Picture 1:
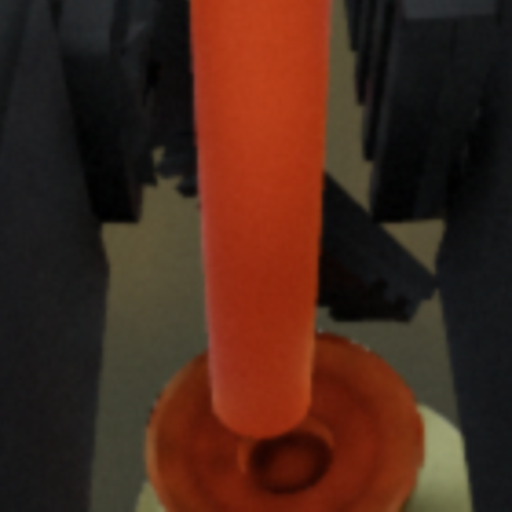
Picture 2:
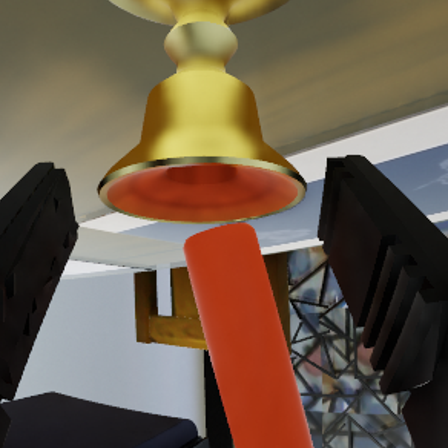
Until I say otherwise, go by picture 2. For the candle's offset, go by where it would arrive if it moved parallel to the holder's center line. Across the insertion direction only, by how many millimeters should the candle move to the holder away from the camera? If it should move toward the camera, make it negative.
+3.5 mm
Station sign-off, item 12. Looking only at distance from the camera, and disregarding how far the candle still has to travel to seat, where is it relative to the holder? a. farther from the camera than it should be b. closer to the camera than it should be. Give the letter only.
b
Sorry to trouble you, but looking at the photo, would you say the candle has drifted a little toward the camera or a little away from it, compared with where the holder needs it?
toward
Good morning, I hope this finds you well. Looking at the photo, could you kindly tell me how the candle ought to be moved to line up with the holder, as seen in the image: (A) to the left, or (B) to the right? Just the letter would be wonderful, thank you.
A
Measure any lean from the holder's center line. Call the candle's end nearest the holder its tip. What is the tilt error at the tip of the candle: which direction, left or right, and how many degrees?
Left, 13°
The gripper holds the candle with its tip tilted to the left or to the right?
The tip is tilted to the left.
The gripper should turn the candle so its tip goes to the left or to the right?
So the tip goes to the right.
